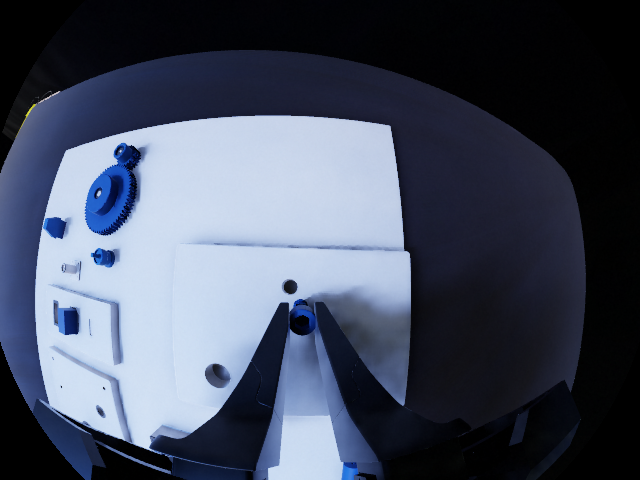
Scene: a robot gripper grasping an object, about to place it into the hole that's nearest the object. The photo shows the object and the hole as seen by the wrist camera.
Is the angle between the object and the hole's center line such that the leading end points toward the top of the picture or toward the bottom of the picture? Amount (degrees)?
Up, 12°
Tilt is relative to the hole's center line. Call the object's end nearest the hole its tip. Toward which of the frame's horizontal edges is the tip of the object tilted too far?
Toward the top edge
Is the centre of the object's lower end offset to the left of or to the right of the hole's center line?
Right
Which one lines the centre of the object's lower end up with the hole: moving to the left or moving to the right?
Left
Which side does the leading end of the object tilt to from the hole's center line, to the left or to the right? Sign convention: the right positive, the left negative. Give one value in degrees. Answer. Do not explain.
-1
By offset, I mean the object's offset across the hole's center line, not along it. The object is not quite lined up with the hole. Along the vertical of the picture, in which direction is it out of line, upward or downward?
Downward
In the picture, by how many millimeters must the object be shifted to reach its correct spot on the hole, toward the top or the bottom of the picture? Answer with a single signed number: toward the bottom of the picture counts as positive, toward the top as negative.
-11 mm
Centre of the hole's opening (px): (289, 286)
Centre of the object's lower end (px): (300, 305)
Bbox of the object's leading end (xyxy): [293, 298, 307, 312]
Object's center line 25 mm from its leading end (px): (302, 320)
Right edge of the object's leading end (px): (307, 305)
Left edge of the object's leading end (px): (293, 305)
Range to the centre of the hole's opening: 13.3 cm
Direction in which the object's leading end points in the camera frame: [-0.11, 0.01, 0.99]
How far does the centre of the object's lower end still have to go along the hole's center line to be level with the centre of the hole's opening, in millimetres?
Unclear when looking along the axis: roughly 1 to 15 mm. A look from the side would settle it.
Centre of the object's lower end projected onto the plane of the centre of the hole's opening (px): (300, 305)
